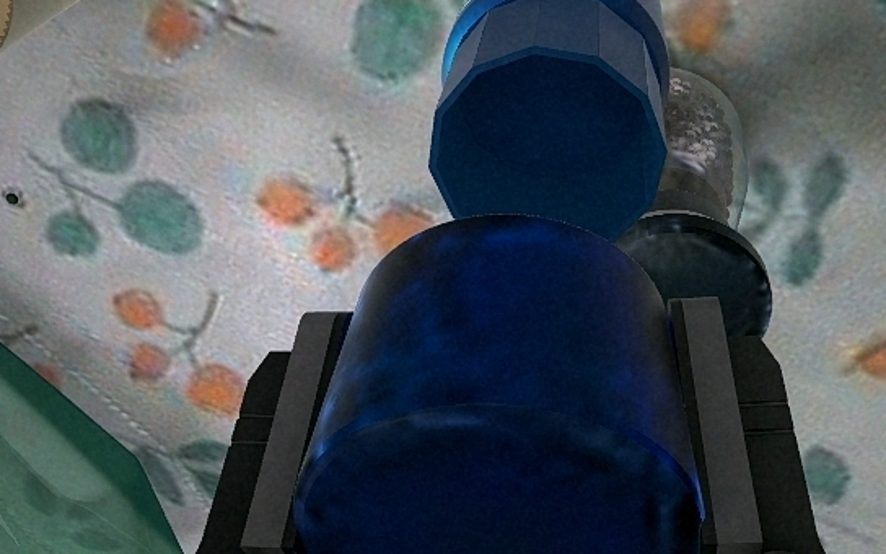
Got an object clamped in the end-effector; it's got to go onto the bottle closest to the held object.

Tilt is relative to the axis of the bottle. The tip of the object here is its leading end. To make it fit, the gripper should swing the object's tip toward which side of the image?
Right
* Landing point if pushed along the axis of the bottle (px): (527, 210)
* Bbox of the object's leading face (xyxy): [356, 212, 667, 434]
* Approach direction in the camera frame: [0.10, -0.52, 0.85]
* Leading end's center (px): (510, 334)
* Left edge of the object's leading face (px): (355, 320)
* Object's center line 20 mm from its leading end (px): (503, 443)

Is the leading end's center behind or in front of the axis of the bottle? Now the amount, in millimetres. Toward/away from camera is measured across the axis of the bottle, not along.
Behind, 10.5 mm

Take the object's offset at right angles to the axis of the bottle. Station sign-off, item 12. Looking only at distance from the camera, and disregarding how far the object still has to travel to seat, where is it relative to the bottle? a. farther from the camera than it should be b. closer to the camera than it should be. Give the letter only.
a
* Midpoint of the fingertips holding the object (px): (511, 362)
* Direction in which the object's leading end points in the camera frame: [0.06, -0.63, 0.78]
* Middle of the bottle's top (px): (546, 159)

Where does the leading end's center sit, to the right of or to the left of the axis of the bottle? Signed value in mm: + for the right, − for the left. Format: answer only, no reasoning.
-2.2

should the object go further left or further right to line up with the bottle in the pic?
further right
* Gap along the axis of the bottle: 36.5 mm

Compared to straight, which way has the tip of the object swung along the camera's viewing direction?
Toward the camera

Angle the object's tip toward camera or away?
away
